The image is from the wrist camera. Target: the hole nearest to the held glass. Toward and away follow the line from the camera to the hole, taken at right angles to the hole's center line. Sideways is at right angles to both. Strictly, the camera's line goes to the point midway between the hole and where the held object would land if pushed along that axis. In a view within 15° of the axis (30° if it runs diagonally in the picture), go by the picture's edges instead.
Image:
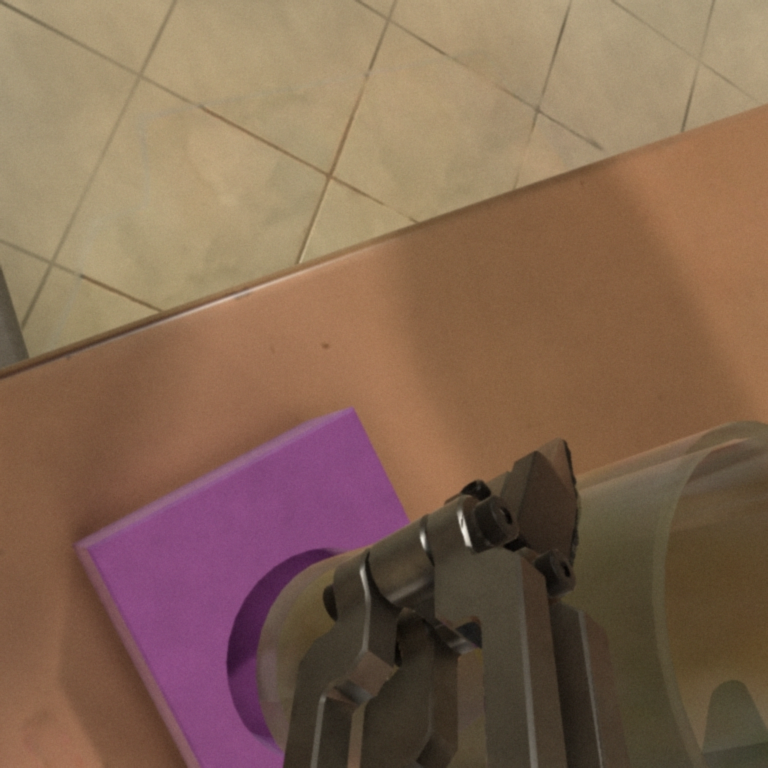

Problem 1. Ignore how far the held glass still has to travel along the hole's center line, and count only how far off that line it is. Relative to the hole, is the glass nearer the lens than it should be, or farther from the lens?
Nearer
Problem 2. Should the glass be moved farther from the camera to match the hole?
Yes
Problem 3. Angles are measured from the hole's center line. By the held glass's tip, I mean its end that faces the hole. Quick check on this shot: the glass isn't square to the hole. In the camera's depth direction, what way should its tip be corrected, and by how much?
Away from the camera, 6°
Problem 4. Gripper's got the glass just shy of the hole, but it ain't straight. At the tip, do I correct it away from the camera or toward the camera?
Away
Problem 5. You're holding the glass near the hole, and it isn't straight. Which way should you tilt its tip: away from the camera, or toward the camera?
away
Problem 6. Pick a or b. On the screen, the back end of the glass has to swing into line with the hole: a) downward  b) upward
a
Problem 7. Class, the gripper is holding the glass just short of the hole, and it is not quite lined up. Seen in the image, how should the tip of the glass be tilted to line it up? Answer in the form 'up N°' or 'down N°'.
up 12°
